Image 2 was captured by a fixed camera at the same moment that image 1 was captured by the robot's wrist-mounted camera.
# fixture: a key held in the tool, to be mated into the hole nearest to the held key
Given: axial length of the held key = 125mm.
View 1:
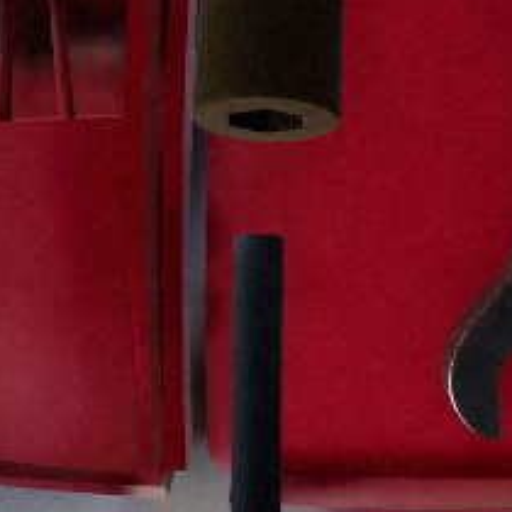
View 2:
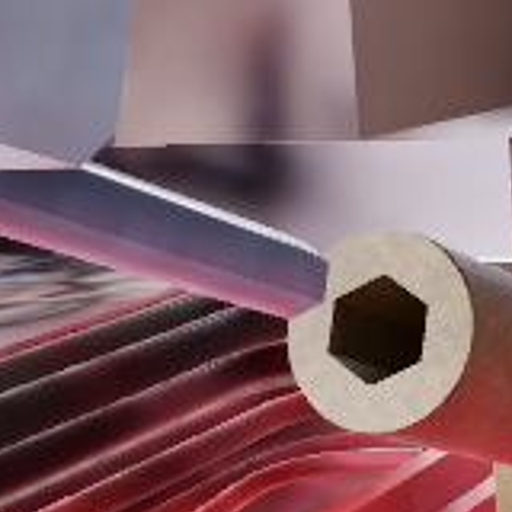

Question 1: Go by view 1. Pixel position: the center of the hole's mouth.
(265, 121)

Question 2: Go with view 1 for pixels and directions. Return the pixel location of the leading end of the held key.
(258, 237)

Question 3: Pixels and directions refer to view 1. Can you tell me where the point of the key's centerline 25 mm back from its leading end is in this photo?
(258, 464)

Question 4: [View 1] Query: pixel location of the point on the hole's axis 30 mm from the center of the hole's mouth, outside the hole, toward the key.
(256, 383)

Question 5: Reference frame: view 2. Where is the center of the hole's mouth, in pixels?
(377, 329)

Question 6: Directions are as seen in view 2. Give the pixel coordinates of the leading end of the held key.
(296, 279)

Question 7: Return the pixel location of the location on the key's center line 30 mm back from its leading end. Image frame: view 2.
(70, 203)

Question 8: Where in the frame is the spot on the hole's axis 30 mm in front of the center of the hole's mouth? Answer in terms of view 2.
(180, 265)

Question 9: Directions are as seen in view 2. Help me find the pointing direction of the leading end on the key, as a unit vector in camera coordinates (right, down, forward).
[0.52, 0.19, 0.84]

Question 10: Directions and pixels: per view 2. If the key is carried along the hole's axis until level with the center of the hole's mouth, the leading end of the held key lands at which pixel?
(377, 308)

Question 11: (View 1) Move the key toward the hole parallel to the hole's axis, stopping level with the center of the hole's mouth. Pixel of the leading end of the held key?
(264, 116)

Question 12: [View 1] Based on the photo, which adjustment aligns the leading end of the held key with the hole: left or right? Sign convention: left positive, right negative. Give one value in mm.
-0.2

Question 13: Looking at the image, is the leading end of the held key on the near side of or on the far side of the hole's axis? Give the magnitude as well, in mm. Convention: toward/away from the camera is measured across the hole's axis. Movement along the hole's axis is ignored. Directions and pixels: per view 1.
near side, 1.8 mm

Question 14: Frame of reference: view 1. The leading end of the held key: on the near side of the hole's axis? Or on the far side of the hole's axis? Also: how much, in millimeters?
near side, 1.8 mm

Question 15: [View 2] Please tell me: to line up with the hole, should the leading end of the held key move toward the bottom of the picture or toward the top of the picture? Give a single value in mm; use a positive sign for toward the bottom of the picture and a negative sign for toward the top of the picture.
1.7

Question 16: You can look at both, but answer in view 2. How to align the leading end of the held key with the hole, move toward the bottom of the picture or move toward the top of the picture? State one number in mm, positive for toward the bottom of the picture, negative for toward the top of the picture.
1.7

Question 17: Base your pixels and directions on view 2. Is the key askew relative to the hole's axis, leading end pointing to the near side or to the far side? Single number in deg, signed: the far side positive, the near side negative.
2
